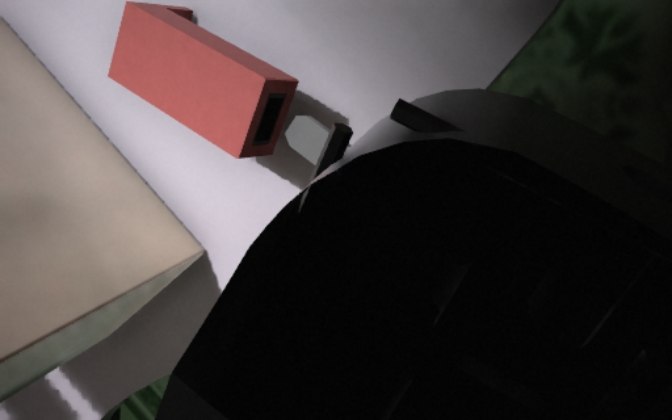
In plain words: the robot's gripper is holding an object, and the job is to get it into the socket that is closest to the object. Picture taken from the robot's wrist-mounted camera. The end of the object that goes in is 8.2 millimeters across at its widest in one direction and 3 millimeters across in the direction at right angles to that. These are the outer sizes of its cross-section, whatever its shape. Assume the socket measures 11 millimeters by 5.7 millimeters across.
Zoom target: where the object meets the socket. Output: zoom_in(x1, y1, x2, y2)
zoom_in(210, 50, 350, 190)
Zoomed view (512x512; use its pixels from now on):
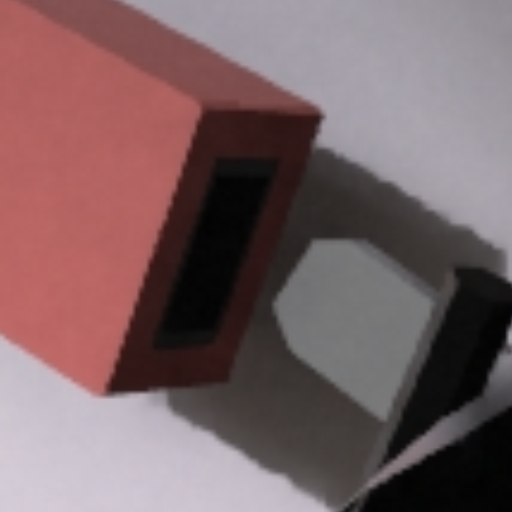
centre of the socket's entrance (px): (215, 254)
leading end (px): (298, 273)
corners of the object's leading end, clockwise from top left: (313, 227), (332, 228), (283, 317), (264, 317)
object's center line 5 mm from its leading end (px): (356, 317)
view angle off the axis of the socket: 58°
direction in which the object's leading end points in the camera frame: [-0.75, -0.59, 0.31]
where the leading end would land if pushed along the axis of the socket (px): (228, 232)
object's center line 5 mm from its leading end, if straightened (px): (359, 308)
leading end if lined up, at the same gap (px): (285, 296)
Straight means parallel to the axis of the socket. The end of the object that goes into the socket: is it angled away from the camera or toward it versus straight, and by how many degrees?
Toward the camera, 4°
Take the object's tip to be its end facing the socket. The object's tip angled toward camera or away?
toward
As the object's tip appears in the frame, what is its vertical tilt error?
Tip tilted up
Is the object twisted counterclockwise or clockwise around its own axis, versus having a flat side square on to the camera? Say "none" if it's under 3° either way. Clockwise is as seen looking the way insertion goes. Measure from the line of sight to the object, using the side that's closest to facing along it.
counterclockwise
